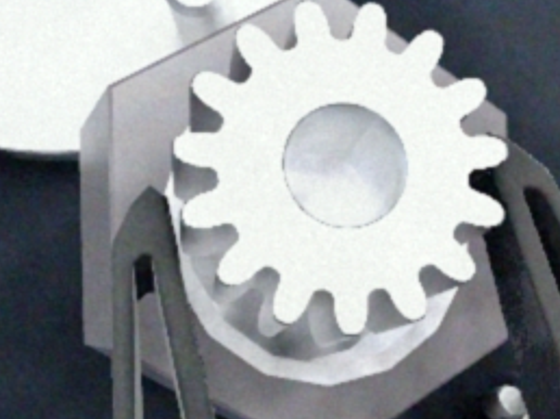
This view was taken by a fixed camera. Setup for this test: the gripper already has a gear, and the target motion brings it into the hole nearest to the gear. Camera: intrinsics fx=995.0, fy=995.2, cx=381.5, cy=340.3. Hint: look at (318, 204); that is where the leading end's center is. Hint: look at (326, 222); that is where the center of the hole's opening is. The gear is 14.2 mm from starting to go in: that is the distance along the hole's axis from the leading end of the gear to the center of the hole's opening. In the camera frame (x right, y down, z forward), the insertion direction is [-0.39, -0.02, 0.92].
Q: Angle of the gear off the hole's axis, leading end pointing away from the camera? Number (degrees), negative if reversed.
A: 10
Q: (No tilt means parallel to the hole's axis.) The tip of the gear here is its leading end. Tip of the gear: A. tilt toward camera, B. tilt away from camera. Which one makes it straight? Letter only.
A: A
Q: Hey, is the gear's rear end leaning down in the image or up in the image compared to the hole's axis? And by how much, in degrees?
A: Up, 8°
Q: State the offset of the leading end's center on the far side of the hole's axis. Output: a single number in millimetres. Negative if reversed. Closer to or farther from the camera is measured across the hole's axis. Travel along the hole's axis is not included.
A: -6
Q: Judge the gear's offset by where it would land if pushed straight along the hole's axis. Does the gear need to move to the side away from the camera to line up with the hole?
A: Yes
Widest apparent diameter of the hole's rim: 286 px
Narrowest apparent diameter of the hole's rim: 264 px
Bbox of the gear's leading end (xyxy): [174, 65, 454, 343]
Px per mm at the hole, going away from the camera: 5.8
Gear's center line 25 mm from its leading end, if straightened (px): (385, 182)
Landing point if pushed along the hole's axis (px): (289, 213)
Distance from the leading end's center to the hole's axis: 6 mm
